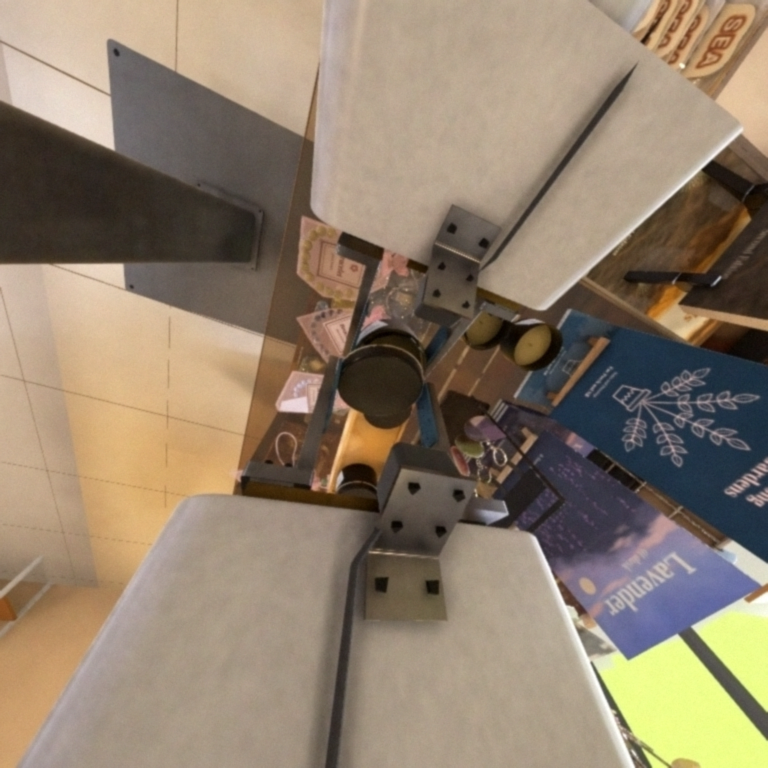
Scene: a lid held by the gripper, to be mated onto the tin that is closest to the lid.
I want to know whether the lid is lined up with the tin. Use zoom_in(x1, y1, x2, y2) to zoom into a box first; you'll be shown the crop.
zoom_in(280, 270, 460, 450)
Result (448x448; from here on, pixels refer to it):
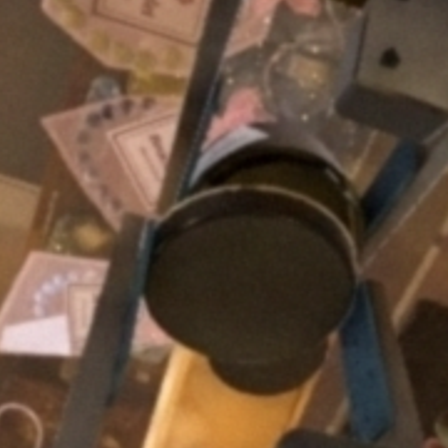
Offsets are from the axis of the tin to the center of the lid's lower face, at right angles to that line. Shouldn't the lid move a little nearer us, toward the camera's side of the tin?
Yes
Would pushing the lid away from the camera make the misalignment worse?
Yes
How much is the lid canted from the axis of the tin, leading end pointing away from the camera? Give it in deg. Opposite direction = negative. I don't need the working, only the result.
-16
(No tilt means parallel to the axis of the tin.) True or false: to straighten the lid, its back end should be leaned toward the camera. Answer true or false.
true
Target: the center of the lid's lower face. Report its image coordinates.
(249, 273)
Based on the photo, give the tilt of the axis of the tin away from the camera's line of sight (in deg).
24 deg
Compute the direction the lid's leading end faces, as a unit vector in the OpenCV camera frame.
[-0.01, -0.69, 0.72]
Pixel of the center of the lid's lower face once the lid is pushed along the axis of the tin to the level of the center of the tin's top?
(246, 253)
